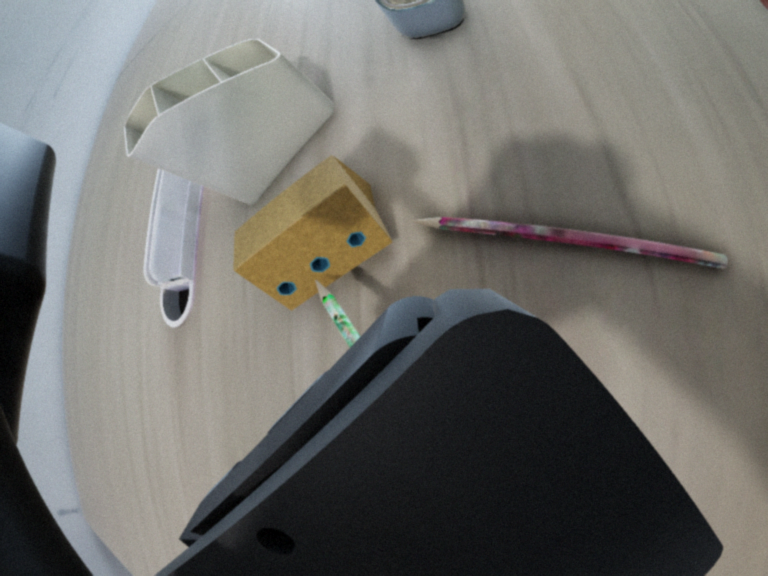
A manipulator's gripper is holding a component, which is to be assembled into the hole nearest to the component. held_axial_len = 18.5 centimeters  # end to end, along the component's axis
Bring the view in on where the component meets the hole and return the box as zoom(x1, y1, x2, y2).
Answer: zoom(270, 240, 370, 340)
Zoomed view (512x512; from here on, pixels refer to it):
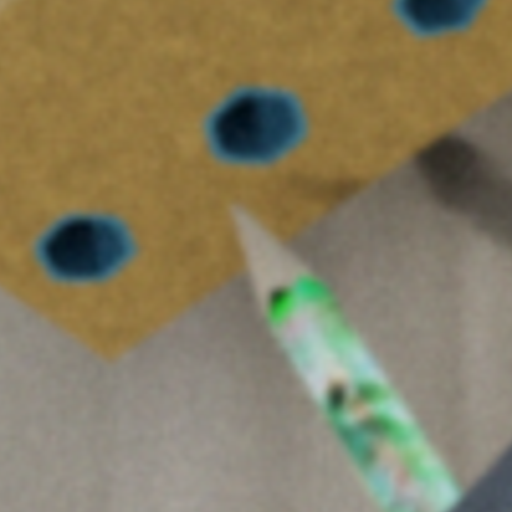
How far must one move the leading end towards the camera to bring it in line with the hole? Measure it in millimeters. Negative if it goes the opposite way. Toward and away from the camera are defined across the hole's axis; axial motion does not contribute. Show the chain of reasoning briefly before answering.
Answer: Leading end at (235, 207), hole at (256, 126)
Gap along the axis ≈ 7.0 mm
Pushed straight in, it lands at (225, 164)
Its miss has a component of 28.9 px farther from the camera
Scale that way ≈ 6.64 px/mm
Offset = 28.9 / 6.64 = 4.4 mm
Answer: 4.4
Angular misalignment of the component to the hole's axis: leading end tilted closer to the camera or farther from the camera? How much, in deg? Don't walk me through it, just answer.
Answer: farther, 6°
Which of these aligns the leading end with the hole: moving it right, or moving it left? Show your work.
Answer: Leading end at (235, 207), hole at (256, 126)
Gap along the axis ≈ 7.0 mm
Pushed straight in, it lands at (225, 164)
Its miss has a component of 38.2 px left
Scale that way ≈ 9.01 px/mm
Offset = 38.2 / 9.01 = 4.2 mm
Answer: right
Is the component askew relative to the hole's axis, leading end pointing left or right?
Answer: left
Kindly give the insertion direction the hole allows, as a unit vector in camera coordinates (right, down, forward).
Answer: [-0.30, -0.70, 0.65]
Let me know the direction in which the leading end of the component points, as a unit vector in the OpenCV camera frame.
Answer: [-0.48, -0.56, 0.68]
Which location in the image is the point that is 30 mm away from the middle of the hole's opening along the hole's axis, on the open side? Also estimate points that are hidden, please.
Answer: (308, 326)
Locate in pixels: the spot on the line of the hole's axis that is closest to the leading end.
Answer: (266, 169)
